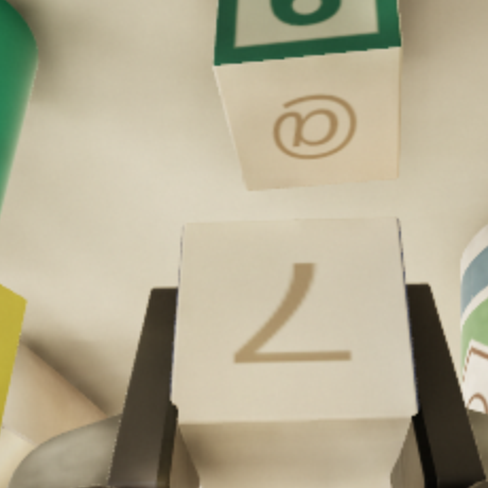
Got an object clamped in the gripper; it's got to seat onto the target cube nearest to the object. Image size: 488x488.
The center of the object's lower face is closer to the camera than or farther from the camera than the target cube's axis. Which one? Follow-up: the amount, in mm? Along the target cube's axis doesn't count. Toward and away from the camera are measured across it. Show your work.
Leading end at (293,278), target cube at (314,128)
Gap along the axis ≈ 30.3 mm
Pushed straight on, it lands at (293,136)
Its miss has a component of 7.3 px farther from the camera
Scale that way ≈ 4.28 px/mm
Offset = 7.3 / 4.28 = 1.7 mm
So: Farther, 1.7 mm

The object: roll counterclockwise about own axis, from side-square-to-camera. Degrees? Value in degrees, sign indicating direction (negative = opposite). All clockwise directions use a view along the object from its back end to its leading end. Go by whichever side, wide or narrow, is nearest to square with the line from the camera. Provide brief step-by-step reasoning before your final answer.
Across its leading end, its midline runs from (197,281) to (389,276)
Square to the camera, that would run from (197,280) to (389,276)
So it's rolled about 1° counterclockwise
So: 1

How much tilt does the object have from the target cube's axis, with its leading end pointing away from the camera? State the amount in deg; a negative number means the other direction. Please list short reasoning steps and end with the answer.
If it were straight, the object would be seen about 56° from end-on
It's seen about 56° from end-on
Its back end leans 56 - 56 = 0°
So: 0

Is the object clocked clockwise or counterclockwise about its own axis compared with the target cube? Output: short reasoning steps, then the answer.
Across its leading end, its midline runs from (197,281) to (389,276)
Matched to the target cube, that would run from (199,286) to (389,271)
So it's rolled about 5° clockwise
So: Clockwise
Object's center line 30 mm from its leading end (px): (296,461)
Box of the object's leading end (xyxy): [181, 214, 399, 328]
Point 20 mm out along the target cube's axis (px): (316,219)
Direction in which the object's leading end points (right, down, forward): [-0.01, -0.89, 0.46]
